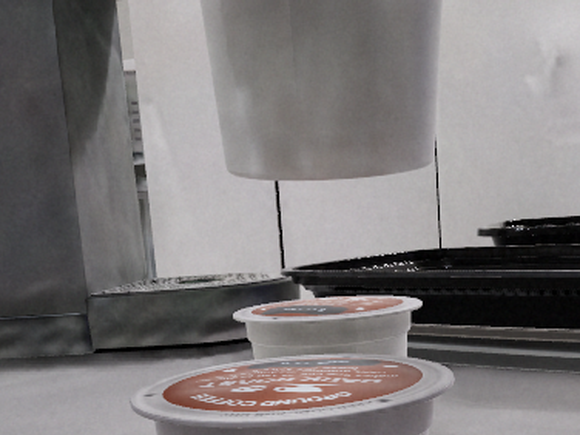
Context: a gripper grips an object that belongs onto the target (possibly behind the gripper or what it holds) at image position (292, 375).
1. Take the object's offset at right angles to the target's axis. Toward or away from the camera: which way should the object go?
Toward the camera
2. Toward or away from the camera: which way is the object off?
Away from the camera
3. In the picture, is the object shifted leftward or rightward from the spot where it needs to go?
It's shifted rightward.
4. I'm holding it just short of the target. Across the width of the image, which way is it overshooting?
To the right.
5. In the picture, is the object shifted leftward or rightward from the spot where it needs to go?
It's shifted rightward.
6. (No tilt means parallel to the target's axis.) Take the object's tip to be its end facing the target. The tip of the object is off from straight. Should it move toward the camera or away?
toward
